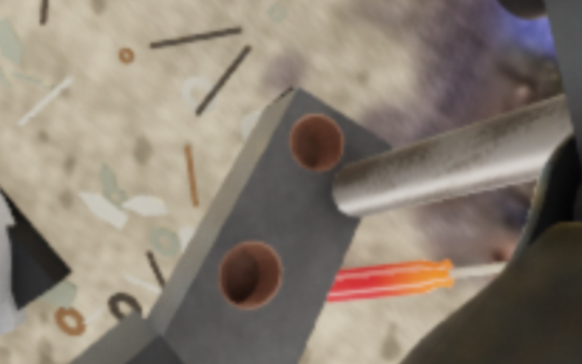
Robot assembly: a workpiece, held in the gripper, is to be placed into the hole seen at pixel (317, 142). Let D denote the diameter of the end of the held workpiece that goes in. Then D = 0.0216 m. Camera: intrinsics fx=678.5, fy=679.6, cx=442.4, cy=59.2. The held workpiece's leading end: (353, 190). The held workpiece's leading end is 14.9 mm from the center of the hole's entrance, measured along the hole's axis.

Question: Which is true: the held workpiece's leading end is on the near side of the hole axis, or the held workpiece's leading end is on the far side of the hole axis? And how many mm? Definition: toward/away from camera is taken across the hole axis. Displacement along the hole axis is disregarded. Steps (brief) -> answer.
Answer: Leading end at (353, 190), hole at (317, 142)
Gap along the axis ≈ 14.9 mm
Pushed straight in, it lands at (337, 195)
Its miss has a component of 2.6 px to the far side
Scale that way ≈ 2.19 px/mm
Offset = 2.6 / 2.19 = 1.2 mm
Answer: 1.2 mm to the far side
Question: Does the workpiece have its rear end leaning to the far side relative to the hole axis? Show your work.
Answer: If it were straight, the workpiece would be seen about 27° from end-on
It's seen about 35° from end-on
Its rear end leans 35 - 27 = 8° to the far side, so its leading end points to the near side
Answer: yes
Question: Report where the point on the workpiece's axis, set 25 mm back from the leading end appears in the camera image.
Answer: (390, 180)
